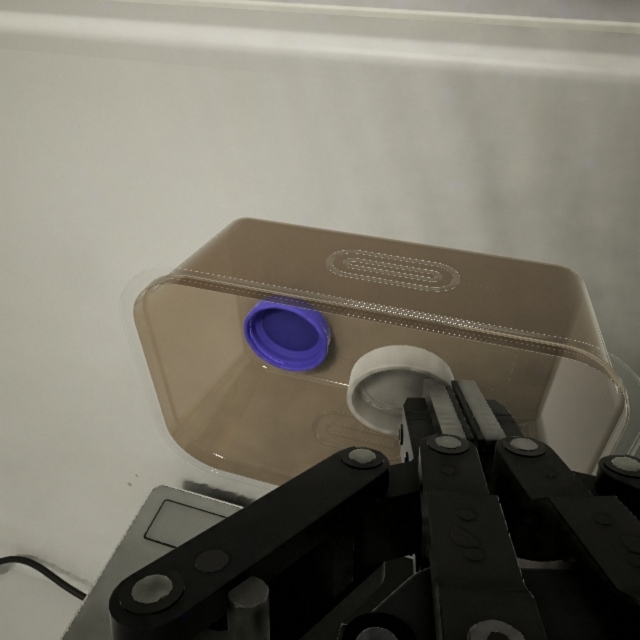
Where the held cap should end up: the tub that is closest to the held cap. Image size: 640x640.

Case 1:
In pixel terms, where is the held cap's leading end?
[401, 380]

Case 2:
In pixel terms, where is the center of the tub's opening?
[351, 428]

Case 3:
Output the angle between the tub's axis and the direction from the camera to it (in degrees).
52.8

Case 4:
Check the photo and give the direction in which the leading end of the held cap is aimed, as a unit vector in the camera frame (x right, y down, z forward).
[0.14, -0.67, 0.73]

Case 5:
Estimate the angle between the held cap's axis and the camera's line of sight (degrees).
47.9

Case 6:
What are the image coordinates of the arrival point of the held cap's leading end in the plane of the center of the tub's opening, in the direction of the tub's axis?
[406, 362]

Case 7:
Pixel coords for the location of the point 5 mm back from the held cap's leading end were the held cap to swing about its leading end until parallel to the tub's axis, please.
[398, 392]

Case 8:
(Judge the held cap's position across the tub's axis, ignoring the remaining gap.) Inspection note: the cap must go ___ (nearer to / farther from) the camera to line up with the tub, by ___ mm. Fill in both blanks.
Farther from, 40 mm

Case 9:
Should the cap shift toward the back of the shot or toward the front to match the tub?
Toward the back

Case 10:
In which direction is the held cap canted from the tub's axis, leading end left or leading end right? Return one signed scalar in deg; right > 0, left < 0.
-9.6

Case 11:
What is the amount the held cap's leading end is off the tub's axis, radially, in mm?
41
